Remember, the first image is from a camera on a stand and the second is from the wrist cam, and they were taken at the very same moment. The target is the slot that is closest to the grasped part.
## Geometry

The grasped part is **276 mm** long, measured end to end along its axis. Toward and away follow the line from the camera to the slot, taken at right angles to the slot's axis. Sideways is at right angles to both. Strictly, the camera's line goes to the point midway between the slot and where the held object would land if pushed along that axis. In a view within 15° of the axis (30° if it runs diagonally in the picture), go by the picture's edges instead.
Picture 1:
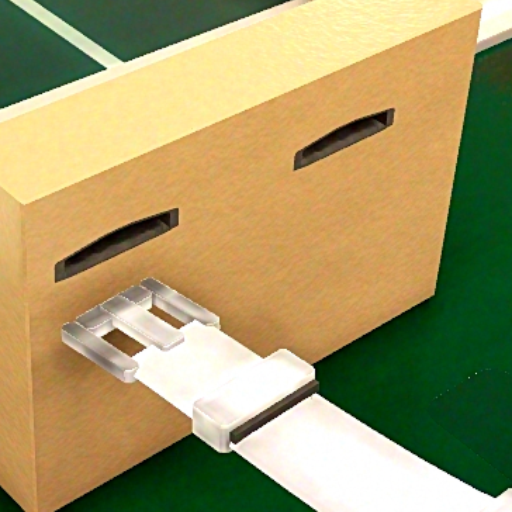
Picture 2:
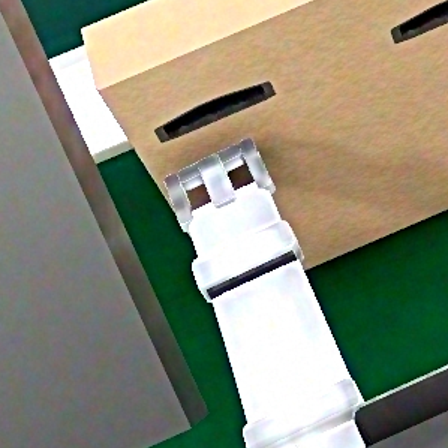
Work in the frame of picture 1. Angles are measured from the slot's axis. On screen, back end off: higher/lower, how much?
Higher, 5°

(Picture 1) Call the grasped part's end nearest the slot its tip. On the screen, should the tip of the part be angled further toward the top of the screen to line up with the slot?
Yes

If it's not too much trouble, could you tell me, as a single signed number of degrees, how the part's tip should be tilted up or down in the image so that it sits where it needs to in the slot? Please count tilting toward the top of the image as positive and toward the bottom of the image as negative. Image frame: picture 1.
+5°

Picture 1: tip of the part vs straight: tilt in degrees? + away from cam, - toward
+4°

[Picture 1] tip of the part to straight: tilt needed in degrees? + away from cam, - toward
-4°

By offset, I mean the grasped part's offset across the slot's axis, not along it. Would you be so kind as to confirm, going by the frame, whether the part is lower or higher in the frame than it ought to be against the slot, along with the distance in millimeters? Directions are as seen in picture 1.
Lower, 9.4 mm

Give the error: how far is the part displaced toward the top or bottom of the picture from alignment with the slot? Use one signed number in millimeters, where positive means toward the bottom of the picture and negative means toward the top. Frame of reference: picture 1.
+9.4 mm
